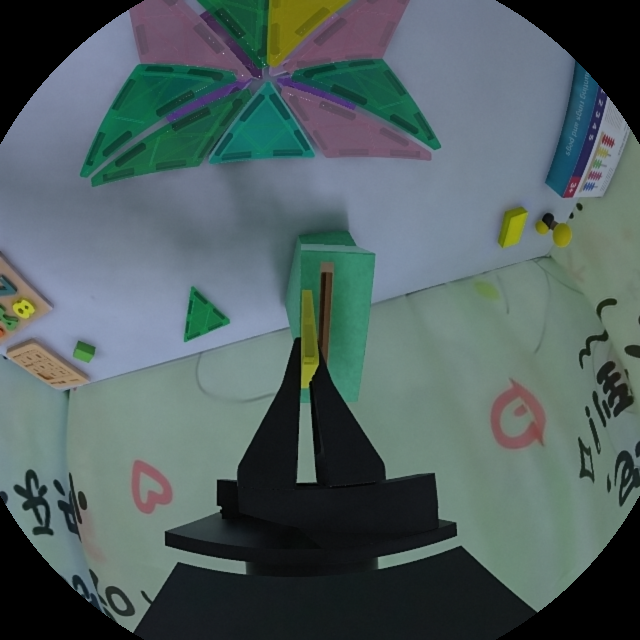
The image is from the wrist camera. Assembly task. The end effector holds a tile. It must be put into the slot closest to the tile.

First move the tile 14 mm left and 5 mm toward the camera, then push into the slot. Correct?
Not yet. That move goes the wrong way. Swing the tile's tail end 3° toward the camera, pivoting on its leading end. Shift the tile 14 mm right and 5 mm toward the camera. Then guide it straight in.

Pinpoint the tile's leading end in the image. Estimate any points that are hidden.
(305, 342)

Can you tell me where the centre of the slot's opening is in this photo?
(324, 325)

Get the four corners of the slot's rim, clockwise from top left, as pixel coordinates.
(321, 272), (332, 272), (326, 371), (317, 371)

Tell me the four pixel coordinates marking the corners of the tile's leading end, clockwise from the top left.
(302, 289), (311, 289), (308, 385), (300, 385)

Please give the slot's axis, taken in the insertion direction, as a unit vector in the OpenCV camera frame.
[-0.07, -0.36, 0.93]

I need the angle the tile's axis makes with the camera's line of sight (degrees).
30°

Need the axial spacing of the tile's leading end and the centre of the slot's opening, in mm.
12 mm

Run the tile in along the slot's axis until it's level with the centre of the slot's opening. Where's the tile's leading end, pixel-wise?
(305, 334)

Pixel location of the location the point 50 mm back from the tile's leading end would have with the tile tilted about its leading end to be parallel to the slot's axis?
(307, 390)

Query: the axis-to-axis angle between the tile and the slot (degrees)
4°
